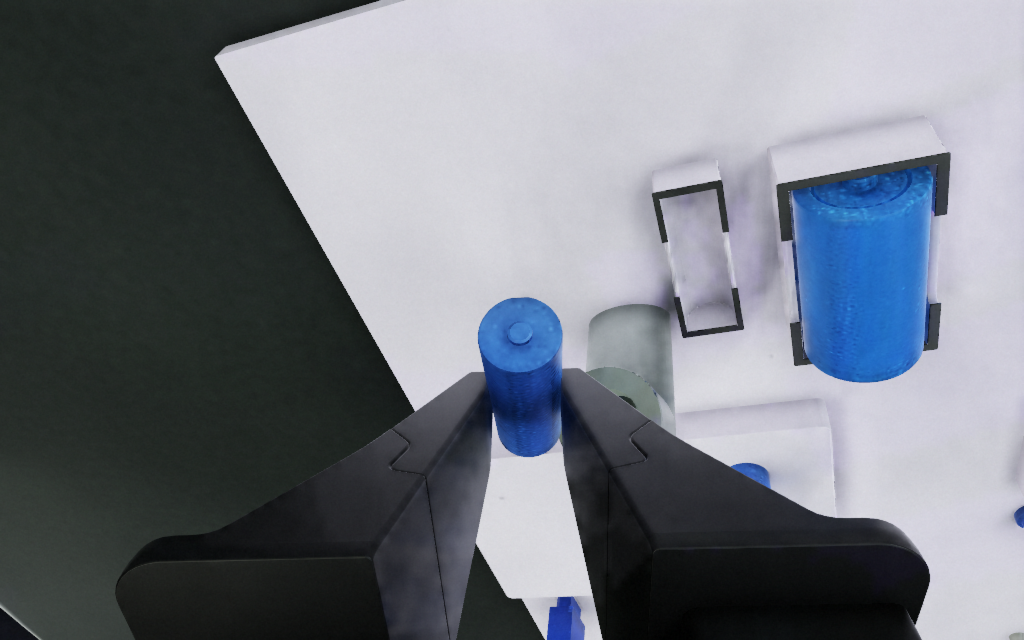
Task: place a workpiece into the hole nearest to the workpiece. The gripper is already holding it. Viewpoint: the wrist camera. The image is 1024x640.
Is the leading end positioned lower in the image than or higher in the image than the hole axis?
Lower
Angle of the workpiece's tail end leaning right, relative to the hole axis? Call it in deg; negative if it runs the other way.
14.8
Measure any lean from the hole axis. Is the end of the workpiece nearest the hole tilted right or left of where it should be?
left
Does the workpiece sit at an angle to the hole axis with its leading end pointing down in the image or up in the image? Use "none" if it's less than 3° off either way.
Down
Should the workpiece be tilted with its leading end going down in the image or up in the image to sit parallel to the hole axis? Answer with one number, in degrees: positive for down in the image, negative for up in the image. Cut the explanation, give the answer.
-12.2
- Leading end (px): [529, 427]
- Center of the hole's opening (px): [607, 419]
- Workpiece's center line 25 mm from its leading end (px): [524, 387]
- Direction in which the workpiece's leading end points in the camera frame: [0.06, 0.45, 0.89]
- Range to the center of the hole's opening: 19.4 cm
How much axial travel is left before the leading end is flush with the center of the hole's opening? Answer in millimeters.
Can't tell exactly from nearly end-on: probably 9 to 29 mm. A look from the side would help.
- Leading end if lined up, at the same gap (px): [585, 406]
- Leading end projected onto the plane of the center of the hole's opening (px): [557, 437]
